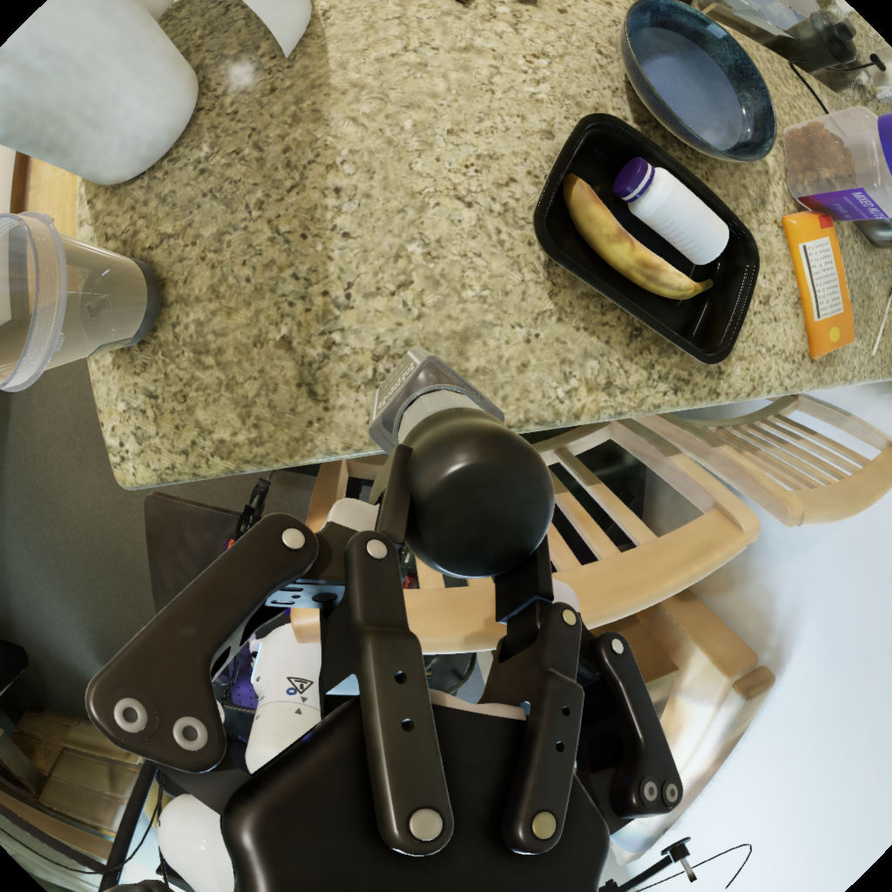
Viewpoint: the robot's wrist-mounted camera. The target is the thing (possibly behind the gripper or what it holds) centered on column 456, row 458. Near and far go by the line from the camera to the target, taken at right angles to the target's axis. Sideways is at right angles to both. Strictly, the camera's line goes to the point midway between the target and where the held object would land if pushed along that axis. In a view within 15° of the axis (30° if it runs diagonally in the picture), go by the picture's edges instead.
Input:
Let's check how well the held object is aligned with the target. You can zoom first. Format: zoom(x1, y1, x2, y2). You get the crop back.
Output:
zoom(340, 410, 540, 610)
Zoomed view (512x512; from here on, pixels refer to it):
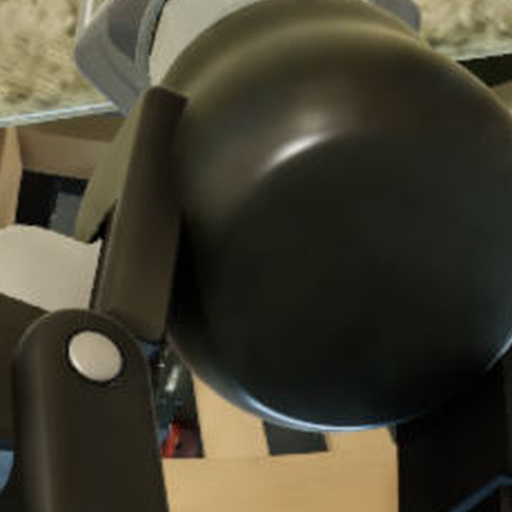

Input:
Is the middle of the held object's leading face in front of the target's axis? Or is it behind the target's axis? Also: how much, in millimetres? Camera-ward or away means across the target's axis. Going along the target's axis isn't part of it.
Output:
2.8 mm behind

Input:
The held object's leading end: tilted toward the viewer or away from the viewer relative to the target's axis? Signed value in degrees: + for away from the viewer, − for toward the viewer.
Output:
-2.8

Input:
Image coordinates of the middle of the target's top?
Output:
(297, 123)

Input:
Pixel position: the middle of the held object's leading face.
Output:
(304, 150)

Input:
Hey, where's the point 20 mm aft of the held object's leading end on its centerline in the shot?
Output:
(333, 210)

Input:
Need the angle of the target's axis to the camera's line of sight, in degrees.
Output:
20.3

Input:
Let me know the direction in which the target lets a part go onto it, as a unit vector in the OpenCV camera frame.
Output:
[-0.14, -0.28, 0.95]

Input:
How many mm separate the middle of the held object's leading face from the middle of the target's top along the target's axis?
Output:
3.5 mm

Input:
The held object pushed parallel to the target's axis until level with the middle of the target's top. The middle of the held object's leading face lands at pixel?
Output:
(300, 142)
